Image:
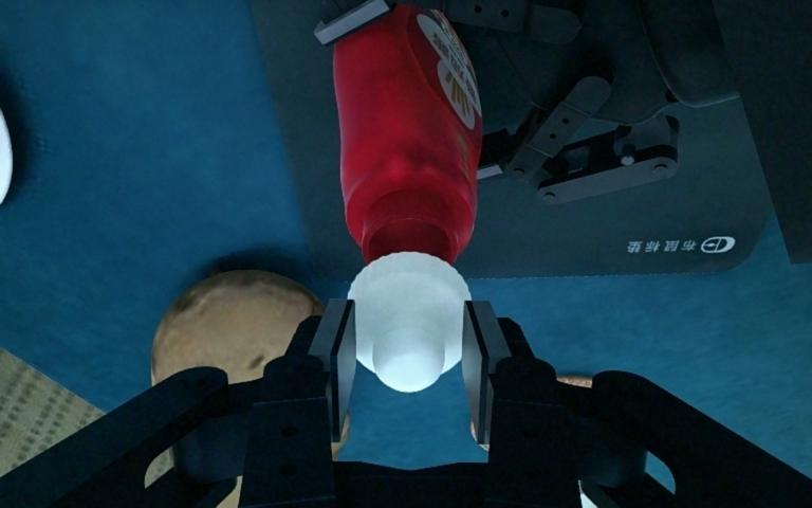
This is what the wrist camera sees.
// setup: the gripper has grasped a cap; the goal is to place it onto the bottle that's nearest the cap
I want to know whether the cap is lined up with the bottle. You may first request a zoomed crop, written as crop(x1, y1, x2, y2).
crop(250, 170, 540, 460)
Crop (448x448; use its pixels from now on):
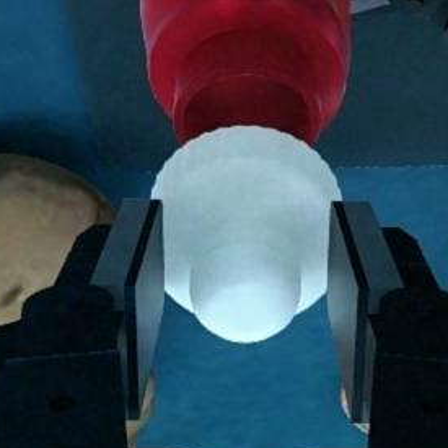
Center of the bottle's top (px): [247, 124]
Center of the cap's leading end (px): [246, 211]
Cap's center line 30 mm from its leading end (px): [244, 304]
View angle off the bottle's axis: 44°
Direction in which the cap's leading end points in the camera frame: [0.01, -0.44, 0.90]
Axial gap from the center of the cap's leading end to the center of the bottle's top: 12 mm
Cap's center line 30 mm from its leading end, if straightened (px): [244, 341]
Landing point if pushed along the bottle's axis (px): [246, 166]
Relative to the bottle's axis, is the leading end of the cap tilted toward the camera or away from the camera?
Away
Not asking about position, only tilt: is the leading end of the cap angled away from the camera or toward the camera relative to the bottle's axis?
Away
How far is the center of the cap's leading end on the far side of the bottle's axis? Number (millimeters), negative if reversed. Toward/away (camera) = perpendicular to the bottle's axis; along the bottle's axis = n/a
12
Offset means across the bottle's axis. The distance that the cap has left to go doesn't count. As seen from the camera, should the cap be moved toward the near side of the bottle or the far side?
near
